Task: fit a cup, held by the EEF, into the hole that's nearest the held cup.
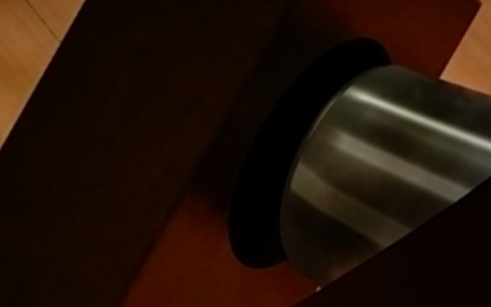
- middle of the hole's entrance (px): (313, 154)
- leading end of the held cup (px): (347, 168)
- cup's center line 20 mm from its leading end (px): (424, 206)
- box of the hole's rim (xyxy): [228, 37, 392, 267]
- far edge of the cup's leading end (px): (393, 195)
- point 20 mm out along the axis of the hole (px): (389, 200)
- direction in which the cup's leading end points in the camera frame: [-0.74, -0.37, 0.55]
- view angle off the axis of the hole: 64 degrees
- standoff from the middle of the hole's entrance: 4.3 mm
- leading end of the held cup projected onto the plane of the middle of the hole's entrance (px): (331, 159)
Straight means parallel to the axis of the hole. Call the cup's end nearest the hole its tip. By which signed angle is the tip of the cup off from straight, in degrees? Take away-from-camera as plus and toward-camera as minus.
+5°
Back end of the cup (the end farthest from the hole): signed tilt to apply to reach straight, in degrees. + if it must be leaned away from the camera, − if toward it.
5°
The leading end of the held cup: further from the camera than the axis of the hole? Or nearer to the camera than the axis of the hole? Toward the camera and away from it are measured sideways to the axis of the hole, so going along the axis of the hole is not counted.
further
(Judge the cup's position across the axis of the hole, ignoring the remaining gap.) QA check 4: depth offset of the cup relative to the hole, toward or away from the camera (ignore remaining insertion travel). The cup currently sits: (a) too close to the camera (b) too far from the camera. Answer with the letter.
b
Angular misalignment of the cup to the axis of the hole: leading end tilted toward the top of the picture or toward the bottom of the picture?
down
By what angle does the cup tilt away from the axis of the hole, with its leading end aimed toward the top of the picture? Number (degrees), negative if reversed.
-4
